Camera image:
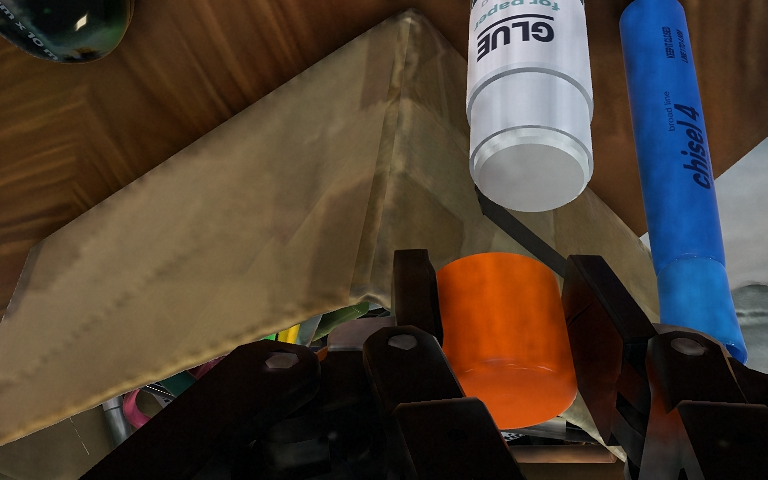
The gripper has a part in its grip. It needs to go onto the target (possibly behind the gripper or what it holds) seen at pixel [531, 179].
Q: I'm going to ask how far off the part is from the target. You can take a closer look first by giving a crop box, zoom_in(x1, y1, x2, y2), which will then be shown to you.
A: zoom_in(300, 20, 760, 480)
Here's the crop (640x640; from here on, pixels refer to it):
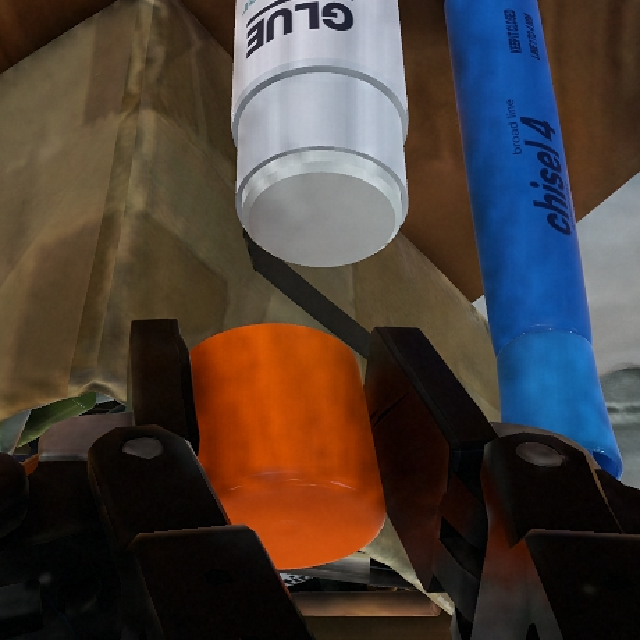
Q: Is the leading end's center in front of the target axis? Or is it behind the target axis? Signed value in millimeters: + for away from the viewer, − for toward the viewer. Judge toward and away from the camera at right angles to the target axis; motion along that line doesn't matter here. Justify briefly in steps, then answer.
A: Leading end at (266, 377), target at (322, 222)
Gap along the axis ≈ 14.8 mm
Pushed straight on, it lands at (268, 299)
Its miss has a component of 77.0 px away from the viewer
Scale that way ≈ 4.22 px/mm
Offset = 77.0 / 4.22 = 18.2 mm
Final answer: 18.2
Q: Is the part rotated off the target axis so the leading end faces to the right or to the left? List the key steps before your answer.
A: Leading end at (266, 377)
20 mm back along its center line: (278, 495)
If it were straight, that would be at (263, 497)
The difference has a component of 14.9 px to the right
At about 7.25 px/mm, that's 14.9 / 7.25 = 2.1 mm
Its back end leans asin(2.1 / 20) = 6° that way, so its leading end points to the left
Final answer: Left
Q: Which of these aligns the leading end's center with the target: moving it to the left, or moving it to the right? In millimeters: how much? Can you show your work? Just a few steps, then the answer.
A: Leading end at (266, 377), target at (322, 222)
Gap along the axis ≈ 14.8 mm
Pushed straight on, it lands at (268, 299)
Its miss has a component of 53.9 px to the left
Scale that way ≈ 6.7 px/mm
Offset = 53.9 / 6.7 = 8.0 mm
Final answer: Right, 8.0 mm
